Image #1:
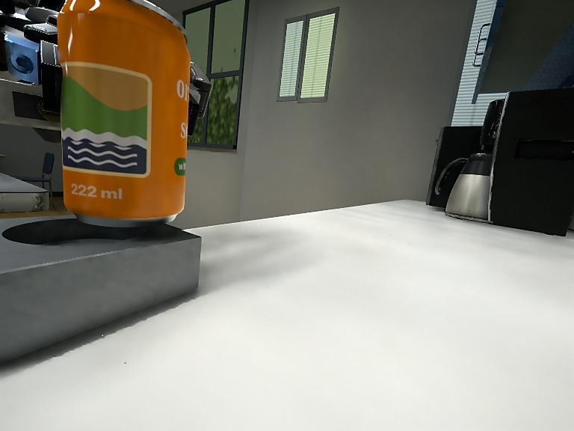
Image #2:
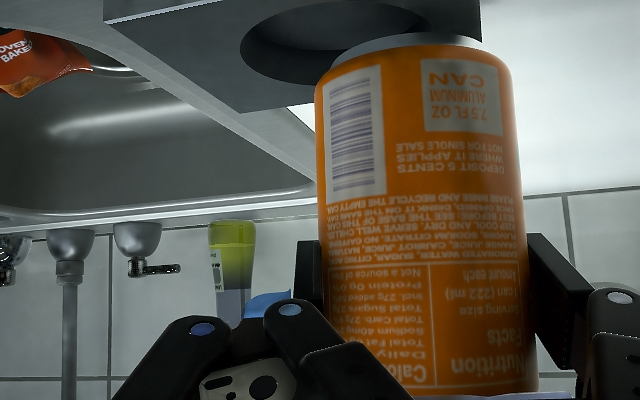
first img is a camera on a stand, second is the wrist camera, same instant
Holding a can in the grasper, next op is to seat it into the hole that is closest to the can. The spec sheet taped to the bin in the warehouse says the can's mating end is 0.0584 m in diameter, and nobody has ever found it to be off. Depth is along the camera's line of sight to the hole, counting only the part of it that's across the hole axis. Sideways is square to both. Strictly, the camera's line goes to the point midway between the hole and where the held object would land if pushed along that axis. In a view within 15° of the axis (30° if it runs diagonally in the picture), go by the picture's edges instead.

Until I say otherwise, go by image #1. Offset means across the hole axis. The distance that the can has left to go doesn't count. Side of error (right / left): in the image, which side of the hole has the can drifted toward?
Right
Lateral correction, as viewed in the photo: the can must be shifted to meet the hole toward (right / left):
Left
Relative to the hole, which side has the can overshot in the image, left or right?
Right
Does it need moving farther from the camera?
No.
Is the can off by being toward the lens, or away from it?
Away from the lens, 2 mm.
